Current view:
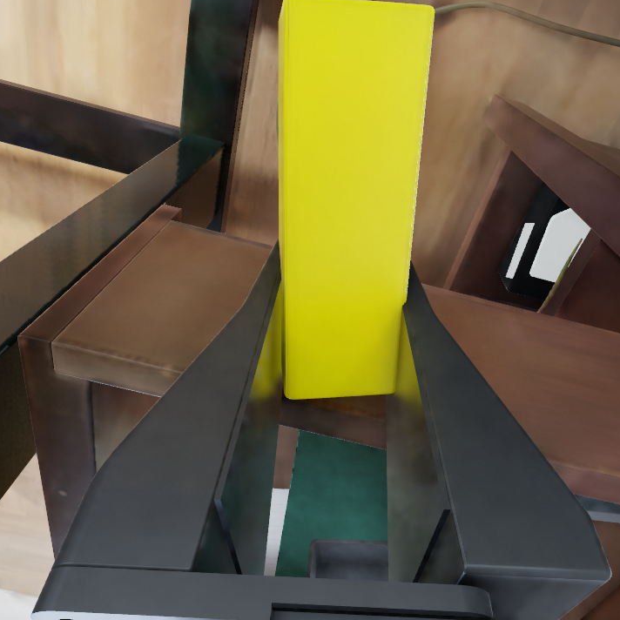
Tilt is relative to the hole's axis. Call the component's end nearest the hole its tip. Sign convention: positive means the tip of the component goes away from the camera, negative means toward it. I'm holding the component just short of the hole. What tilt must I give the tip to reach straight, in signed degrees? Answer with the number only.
9
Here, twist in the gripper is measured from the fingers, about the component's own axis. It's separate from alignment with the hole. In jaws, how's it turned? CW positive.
-10°
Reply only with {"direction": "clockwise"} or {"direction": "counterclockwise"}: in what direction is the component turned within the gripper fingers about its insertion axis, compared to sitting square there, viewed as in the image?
{"direction": "counterclockwise"}
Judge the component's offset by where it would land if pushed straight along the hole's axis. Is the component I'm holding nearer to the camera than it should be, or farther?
It's farther than it should be.
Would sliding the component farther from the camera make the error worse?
Yes
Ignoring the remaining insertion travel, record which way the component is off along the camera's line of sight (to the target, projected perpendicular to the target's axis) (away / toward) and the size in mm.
Away, 7 mm
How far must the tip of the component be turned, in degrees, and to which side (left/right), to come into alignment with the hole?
7 degrees, right
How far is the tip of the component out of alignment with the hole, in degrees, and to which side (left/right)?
7 degrees, left
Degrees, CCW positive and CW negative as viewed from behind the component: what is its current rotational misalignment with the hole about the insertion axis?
13°
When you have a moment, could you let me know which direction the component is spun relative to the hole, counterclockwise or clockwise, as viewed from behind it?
Counterclockwise
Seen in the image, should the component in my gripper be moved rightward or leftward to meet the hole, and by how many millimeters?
Leftward, 1 mm
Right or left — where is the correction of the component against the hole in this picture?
Left
